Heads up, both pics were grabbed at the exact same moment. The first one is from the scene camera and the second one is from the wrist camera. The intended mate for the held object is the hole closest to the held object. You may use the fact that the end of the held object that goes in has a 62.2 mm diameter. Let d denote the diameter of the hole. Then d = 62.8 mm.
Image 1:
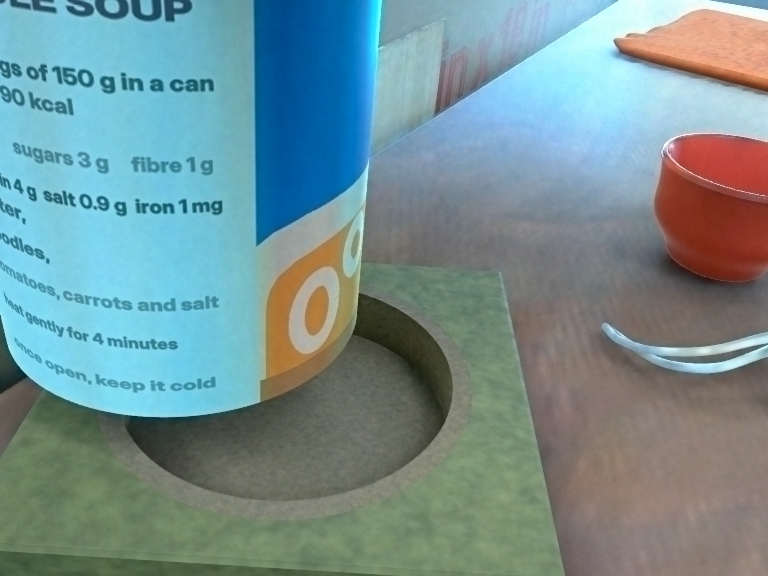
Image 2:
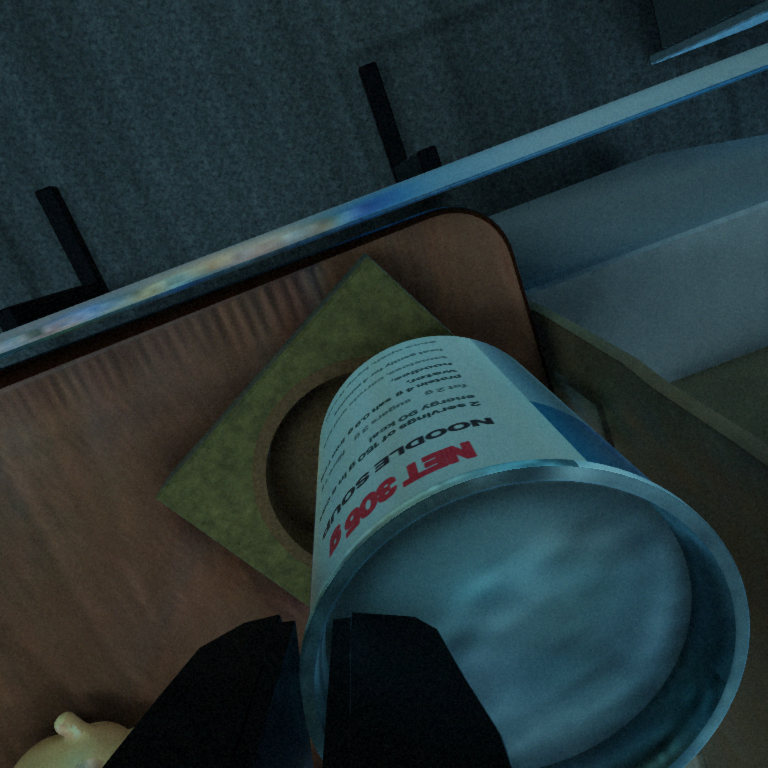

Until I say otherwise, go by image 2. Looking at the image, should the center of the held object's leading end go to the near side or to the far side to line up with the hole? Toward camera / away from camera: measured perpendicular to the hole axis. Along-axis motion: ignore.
Far side
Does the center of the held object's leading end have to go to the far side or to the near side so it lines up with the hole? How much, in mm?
Far side, 7.4 mm
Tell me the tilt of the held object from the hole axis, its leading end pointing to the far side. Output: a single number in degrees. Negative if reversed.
-1
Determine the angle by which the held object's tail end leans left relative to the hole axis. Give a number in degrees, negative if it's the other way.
0
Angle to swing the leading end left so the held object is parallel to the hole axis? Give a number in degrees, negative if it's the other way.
0
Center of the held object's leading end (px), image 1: [190, 304]
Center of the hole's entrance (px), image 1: [290, 371]
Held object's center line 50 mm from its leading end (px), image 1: [171, 29]
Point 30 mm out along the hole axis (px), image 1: [289, 235]
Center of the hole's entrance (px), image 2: [377, 475]
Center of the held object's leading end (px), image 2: [437, 450]
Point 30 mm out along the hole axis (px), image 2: [386, 528]
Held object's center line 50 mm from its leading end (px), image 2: [481, 559]
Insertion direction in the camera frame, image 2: [-0.08, -0.27, 0.96]
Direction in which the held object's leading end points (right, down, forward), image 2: [-0.08, -0.29, 0.95]
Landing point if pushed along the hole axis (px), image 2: [430, 434]
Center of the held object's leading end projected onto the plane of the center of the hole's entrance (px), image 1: [195, 354]
